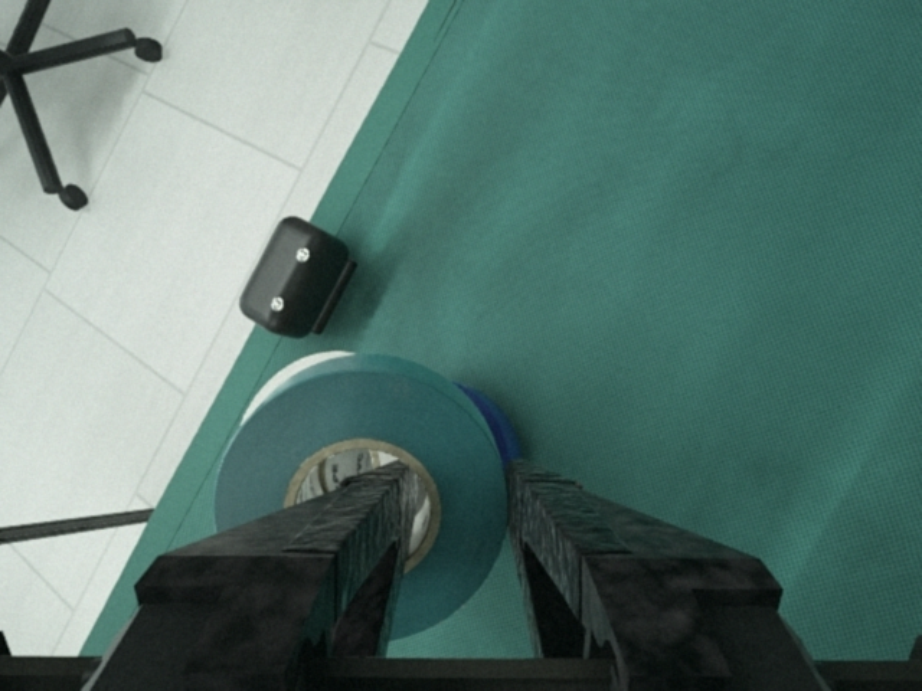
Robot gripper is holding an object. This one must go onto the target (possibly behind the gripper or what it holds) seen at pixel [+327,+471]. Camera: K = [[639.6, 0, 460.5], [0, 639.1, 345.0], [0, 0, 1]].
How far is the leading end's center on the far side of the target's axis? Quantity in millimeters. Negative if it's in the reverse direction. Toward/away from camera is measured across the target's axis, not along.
-27.8

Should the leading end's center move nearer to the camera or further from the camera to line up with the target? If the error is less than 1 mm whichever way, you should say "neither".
further

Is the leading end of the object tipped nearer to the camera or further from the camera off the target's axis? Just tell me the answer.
further

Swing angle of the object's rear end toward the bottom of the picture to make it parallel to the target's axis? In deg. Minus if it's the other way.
-21.3

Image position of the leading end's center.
(369, 482)

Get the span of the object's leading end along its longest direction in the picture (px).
265 px

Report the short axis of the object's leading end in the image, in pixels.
247 px

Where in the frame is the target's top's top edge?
(319, 351)

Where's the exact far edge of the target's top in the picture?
(228, 482)

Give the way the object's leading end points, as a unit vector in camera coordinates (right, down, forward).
[-0.06, -0.18, 0.98]

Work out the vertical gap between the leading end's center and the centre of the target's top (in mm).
23.9 mm

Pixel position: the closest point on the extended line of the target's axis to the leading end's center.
(281, 475)

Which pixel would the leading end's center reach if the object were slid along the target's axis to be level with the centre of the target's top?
(407, 477)

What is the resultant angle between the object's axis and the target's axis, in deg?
30.1 deg
